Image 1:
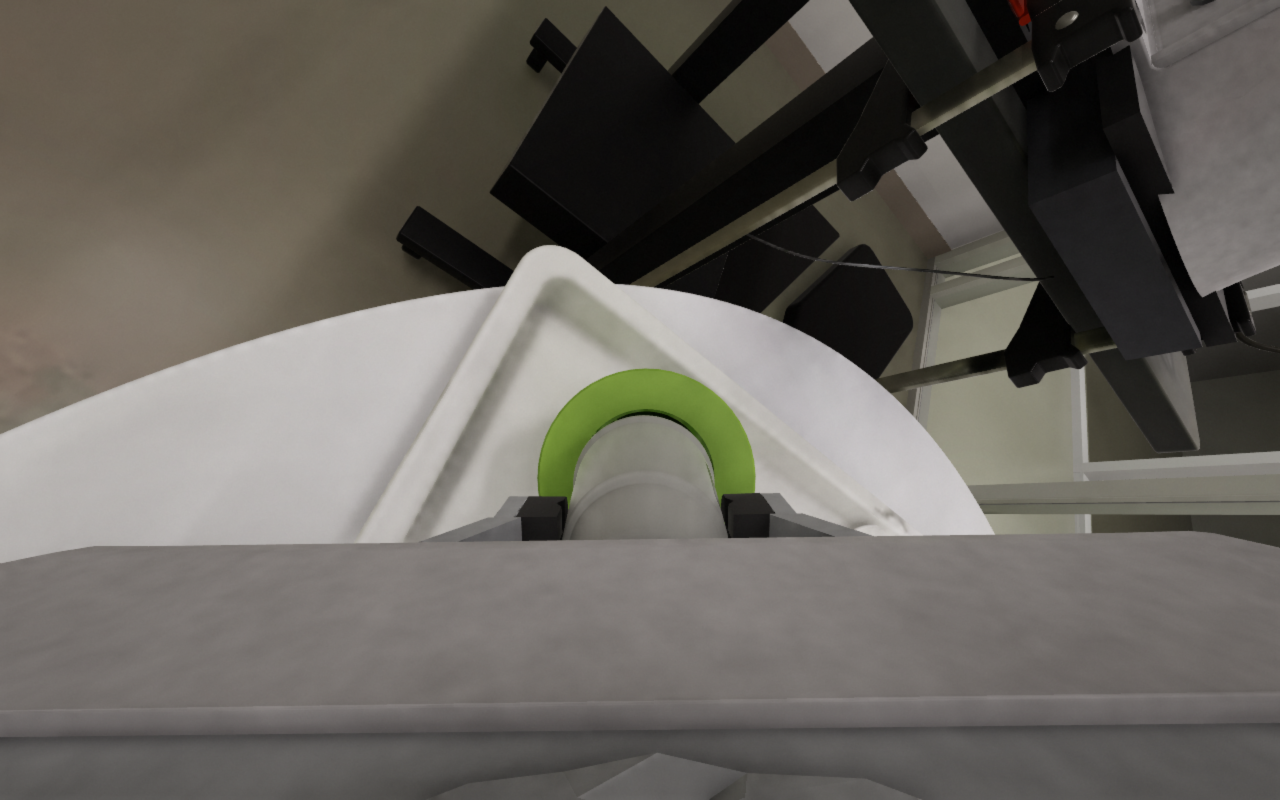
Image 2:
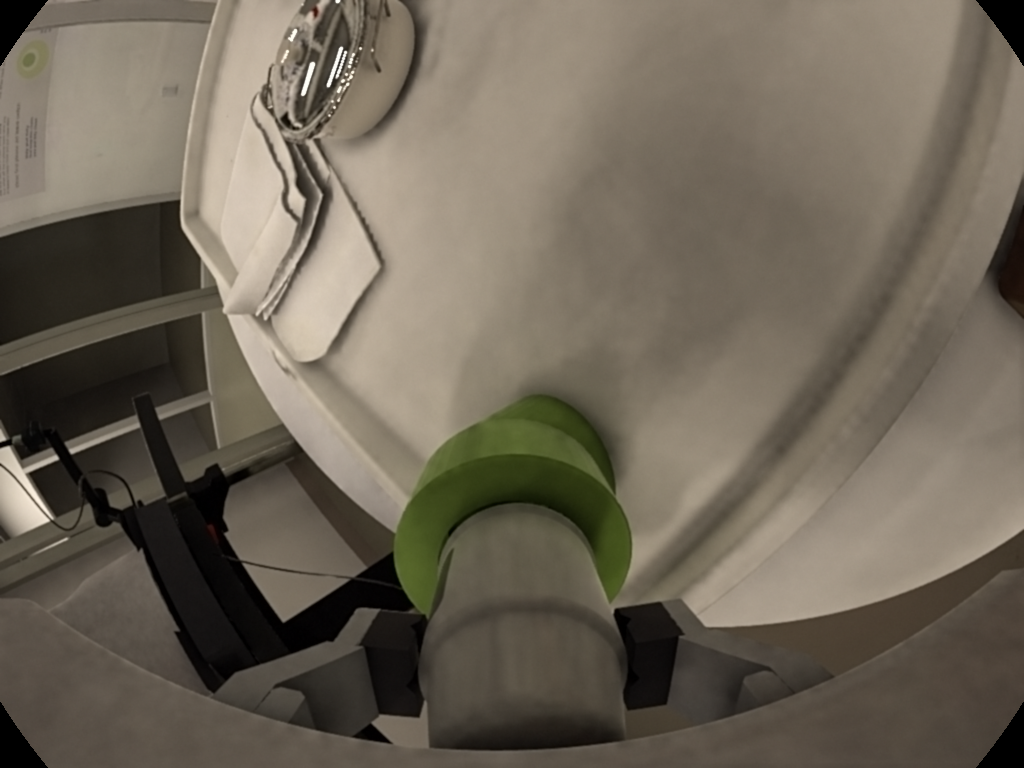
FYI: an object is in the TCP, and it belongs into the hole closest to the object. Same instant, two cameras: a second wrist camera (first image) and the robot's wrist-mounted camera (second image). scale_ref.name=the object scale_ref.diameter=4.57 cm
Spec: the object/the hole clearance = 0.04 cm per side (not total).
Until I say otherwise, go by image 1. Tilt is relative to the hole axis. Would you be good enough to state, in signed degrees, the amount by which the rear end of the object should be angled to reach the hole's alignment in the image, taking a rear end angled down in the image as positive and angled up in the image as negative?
-12°
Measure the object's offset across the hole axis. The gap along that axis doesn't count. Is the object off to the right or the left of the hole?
It's off to the left.
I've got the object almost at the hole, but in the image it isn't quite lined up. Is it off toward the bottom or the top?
bottom
